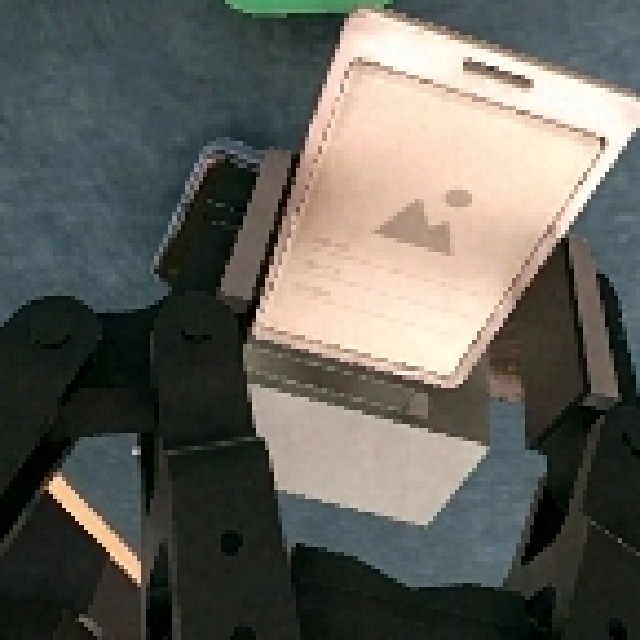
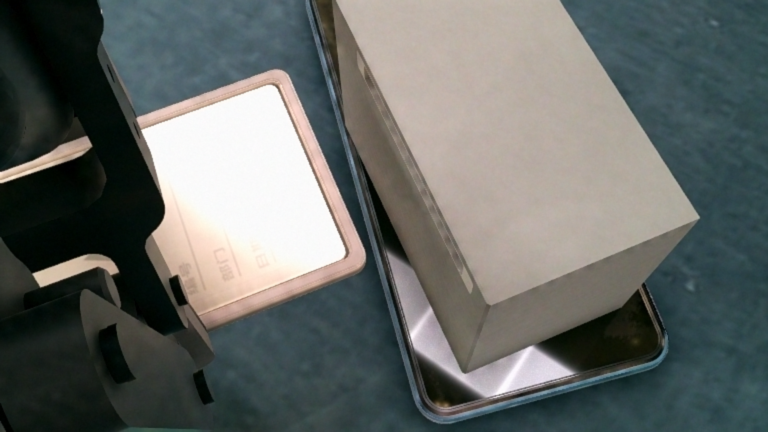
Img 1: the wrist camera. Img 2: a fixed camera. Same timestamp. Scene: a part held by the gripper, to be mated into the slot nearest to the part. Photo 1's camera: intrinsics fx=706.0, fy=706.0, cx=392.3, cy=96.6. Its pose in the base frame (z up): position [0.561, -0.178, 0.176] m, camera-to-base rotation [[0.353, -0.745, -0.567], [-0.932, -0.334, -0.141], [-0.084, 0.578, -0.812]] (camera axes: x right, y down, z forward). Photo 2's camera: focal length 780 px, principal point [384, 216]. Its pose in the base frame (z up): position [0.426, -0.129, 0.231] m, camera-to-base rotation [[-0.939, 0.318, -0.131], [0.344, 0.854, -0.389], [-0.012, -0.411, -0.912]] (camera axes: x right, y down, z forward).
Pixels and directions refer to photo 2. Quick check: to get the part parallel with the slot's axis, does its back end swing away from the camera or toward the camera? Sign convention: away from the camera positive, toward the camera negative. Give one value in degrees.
-0.9

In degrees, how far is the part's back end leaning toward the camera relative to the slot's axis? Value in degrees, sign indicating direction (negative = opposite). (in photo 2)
-0.9

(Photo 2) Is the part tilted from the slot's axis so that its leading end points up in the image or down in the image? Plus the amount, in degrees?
0.0°

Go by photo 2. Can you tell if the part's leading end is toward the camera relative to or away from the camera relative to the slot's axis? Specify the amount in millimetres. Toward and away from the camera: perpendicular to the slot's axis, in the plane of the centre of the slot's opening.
Toward, 0.4 mm

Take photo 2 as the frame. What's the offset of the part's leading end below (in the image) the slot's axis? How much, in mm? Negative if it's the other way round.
-7.8
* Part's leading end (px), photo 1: [351, 355]
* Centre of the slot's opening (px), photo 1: [310, 374]
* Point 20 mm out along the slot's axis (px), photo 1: [329, 331]
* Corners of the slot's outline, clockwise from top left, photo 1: [208, 336], [413, 391], [411, 412], [201, 357]
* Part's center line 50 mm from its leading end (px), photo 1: [419, 221]
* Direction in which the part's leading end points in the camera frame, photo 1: [-0.31, 0.77, 0.56]
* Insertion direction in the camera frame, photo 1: [-0.31, 0.76, 0.57]
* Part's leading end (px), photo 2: [325, 161]
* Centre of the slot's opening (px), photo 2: [410, 165]
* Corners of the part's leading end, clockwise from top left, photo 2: [285, 67], [368, 258], [369, 265], [287, 77]
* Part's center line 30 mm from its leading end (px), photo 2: [201, 208]
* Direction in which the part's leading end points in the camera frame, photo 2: [0.92, -0.36, 0.13]
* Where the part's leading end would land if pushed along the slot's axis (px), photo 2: [399, 134]
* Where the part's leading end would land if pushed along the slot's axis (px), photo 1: [332, 394]
